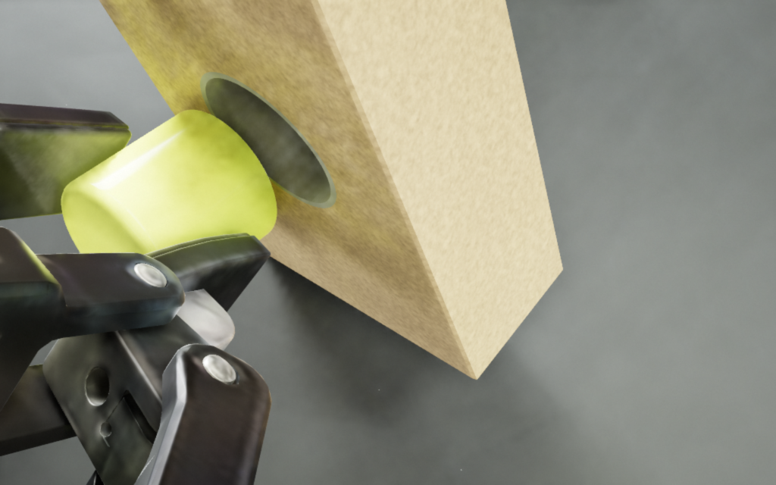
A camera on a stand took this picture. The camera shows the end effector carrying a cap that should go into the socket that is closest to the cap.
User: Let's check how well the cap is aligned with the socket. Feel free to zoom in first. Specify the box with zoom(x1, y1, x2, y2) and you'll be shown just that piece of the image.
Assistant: zoom(0, 10, 350, 360)
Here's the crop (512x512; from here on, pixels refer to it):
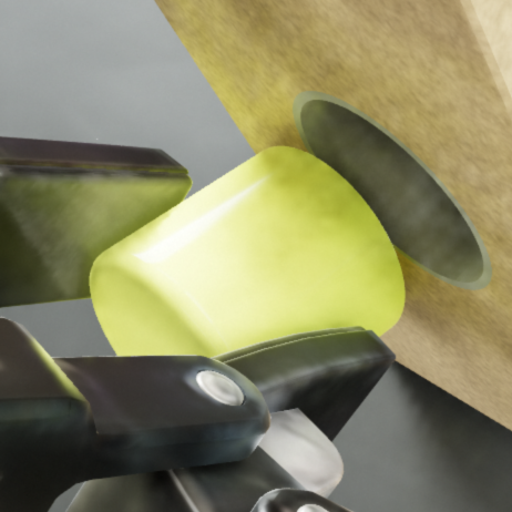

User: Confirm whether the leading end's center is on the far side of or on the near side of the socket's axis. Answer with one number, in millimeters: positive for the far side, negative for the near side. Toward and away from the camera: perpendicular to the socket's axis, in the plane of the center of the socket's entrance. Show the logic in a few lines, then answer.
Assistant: Leading end at (326, 241), socket at (391, 195)
Gap along the axis ≈ 5.8 mm
Pushed straight in, it lands at (354, 214)
Its miss has a component of 39.5 px to the far side
Scale that way ≈ 2.17 px/mm
Offset = 39.5 / 2.17 = 18.2 mm
Final answer: 18.2

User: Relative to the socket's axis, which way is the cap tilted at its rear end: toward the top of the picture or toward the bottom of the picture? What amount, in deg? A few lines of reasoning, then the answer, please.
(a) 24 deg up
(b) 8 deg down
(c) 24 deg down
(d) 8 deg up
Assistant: Leading end at (326, 241)
20 mm back along its center line: (218, 317)
If it were straight, that would be at (226, 340)
The difference has a component of 21.1 px toward the top of the picture
At about 7.52 px/mm, that's 21.1 / 7.52 = 2.8 mm
Its rear end leans asin(2.8 / 20) = 8° that way, so its leading end points toward the bottom of the picture
Final answer: d

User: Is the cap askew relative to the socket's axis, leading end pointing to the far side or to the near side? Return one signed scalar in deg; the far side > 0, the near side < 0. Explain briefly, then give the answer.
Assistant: If it were straight, the cap would be seen about 75° from end-on
It's seen about 61° from end-on
Its rear end leans 75 - 61 = 14° to the near side, so its leading end points to the far side
Final answer: 14

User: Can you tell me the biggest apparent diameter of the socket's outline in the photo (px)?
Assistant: 247 px

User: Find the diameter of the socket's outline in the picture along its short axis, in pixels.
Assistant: 76 px

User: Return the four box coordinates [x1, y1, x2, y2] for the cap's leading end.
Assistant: [250, 145, 405, 331]

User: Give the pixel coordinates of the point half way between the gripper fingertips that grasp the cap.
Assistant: (241, 306)

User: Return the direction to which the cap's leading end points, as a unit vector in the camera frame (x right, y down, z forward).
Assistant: [0.61, -0.55, 0.57]

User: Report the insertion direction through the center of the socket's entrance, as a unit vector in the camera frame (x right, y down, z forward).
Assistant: [0.63, -0.71, 0.33]
